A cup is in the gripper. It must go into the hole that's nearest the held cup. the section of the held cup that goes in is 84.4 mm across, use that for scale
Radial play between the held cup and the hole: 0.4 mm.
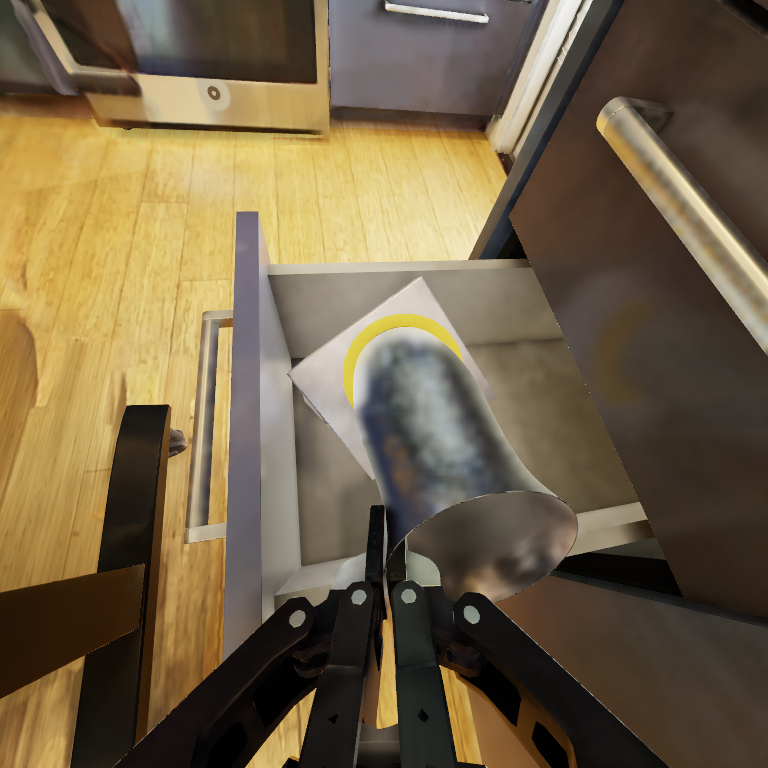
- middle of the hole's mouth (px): [404, 375]
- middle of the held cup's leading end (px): [401, 371]
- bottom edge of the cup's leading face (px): [398, 410]
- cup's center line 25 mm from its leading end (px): [408, 387]
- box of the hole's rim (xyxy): [355, 326, 451, 421]
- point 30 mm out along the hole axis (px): [409, 384]
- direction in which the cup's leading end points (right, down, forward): [-0.15, -0.51, 0.85]
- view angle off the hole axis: 14.8°
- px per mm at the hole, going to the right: 1.1
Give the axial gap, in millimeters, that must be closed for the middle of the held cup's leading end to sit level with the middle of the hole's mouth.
Unclear from nearly end-on: roughly 0 to 29 mm. A side view would help.
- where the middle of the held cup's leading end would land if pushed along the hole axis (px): [399, 368]
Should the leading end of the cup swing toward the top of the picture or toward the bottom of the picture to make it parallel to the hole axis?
down
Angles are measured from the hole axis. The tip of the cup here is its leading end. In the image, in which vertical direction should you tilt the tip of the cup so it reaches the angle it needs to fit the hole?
Down
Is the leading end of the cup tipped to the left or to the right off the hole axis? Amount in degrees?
4.8° left
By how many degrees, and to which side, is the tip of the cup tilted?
4.8° to the left
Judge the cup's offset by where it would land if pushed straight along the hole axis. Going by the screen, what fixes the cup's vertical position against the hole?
Bring it lower
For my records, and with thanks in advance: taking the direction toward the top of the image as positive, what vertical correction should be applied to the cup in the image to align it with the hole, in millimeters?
-6.6 mm
